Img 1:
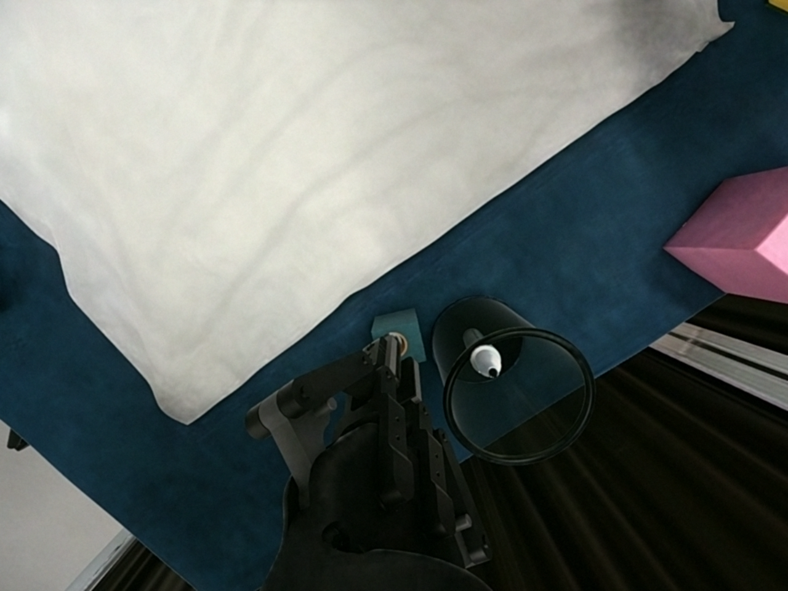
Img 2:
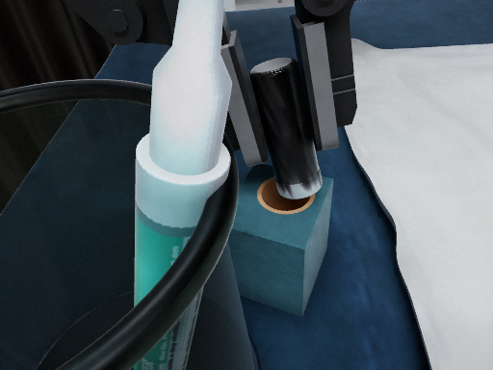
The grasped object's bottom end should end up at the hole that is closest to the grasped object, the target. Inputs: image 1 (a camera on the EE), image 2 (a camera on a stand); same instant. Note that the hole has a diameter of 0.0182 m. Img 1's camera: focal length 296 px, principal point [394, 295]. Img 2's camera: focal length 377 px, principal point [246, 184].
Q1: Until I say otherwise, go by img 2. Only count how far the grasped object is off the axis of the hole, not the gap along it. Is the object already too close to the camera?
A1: Yes

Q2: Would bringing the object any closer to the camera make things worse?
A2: Yes

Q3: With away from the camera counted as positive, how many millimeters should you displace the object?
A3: 1.3 mm

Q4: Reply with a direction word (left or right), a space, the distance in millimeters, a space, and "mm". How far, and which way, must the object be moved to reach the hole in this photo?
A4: left 5.1 mm

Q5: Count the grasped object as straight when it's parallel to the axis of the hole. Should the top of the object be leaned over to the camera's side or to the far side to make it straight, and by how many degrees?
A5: To the camera's side, 8.3 degrees.

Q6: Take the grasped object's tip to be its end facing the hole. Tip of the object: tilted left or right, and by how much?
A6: Right by 11.4°

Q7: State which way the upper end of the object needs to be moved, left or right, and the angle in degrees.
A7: Right, 11.4 degrees
